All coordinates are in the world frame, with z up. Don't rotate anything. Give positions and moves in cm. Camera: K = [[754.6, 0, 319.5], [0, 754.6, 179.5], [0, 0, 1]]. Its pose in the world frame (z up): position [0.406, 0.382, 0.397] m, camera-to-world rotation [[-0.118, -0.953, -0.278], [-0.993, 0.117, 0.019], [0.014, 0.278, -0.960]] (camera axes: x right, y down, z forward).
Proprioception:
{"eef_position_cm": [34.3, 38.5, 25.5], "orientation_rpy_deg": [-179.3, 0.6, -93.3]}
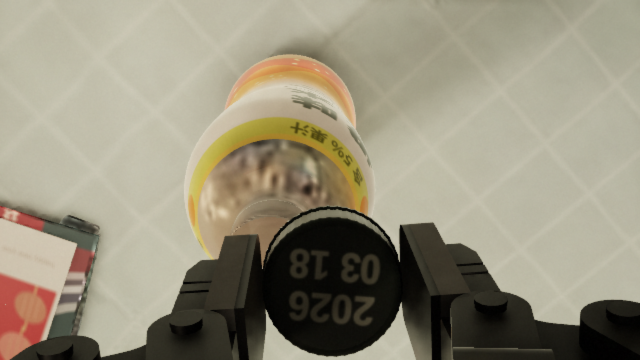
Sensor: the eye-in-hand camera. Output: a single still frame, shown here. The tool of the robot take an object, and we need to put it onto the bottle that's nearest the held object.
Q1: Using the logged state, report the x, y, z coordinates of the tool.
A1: [34.3, 38.5, 25.5]
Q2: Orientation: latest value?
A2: [-179.3, 0.6, -93.3]
